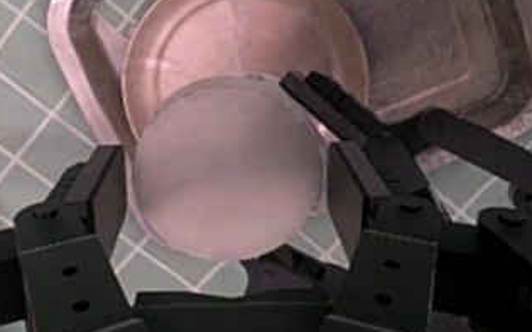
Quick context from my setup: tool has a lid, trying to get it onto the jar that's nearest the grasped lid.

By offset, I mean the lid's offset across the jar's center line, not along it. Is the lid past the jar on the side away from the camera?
No

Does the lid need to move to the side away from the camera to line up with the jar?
Yes

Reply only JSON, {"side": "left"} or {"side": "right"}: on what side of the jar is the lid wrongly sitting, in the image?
{"side": "left"}
